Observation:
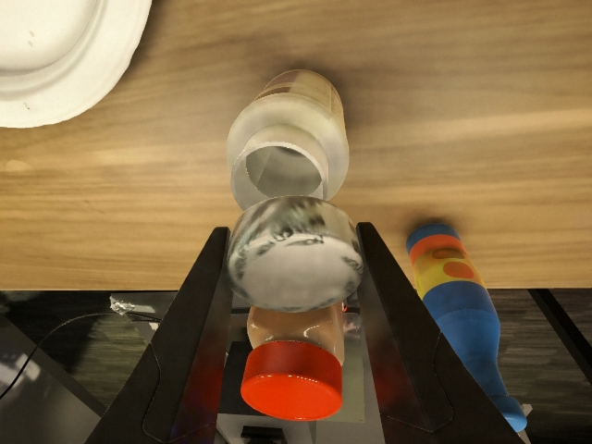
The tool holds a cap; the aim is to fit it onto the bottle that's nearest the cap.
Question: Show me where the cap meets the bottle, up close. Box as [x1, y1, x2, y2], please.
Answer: [140, 60, 380, 300]
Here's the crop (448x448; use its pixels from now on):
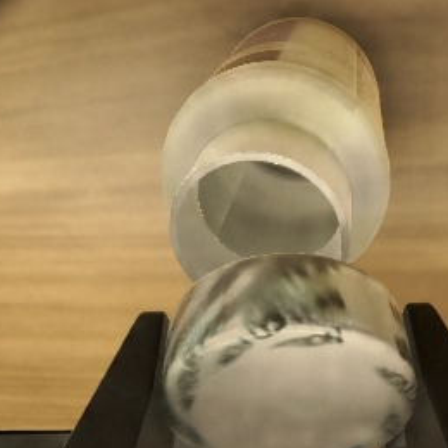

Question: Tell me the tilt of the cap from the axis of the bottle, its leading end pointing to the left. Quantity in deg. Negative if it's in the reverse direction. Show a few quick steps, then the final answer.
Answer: Leading end at (285, 332)
10 mm back along its center line: (287, 379)
If it were straight, that would be at (278, 372)
The difference has a component of 10.7 px to the right
At about 6.33 px/mm, that's 10.7 / 6.33 = 1.7 mm
Its back end leans asin(1.7 / 10) = 10° that way, so its leading end points to the left
Answer: +10

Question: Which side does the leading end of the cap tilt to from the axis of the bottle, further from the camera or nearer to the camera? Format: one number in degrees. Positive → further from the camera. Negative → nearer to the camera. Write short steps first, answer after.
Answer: Leading end at (285, 332)
10 mm back along its center line: (287, 379)
If it were straight, that would be at (278, 372)
The difference has a component of 6.8 px further from the camera
At about 4.64 px/mm, that's 6.8 / 4.64 = 1.5 mm
Its back end leans asin(1.5 / 10) = 9° that way, so its leading end points nearer to the camera
Answer: -9

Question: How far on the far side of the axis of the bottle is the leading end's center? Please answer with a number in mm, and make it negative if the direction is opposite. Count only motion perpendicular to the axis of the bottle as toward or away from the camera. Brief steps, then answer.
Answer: Leading end at (285, 332), bottle at (258, 241)
Gap along the axis ≈ 7.2 mm
Pushed straight on, it lands at (289, 307)
Its miss has a component of 57.4 px further from the camera
Scale that way ≈ 4.76 px/mm
Offset = 57.4 / 4.76 = 12.1 mm
Answer: +12.1

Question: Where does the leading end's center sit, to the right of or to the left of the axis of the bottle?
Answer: right
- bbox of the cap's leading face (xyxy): [173, 246, 396, 395]
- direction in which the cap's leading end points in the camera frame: [-0.04, -0.72, 0.69]
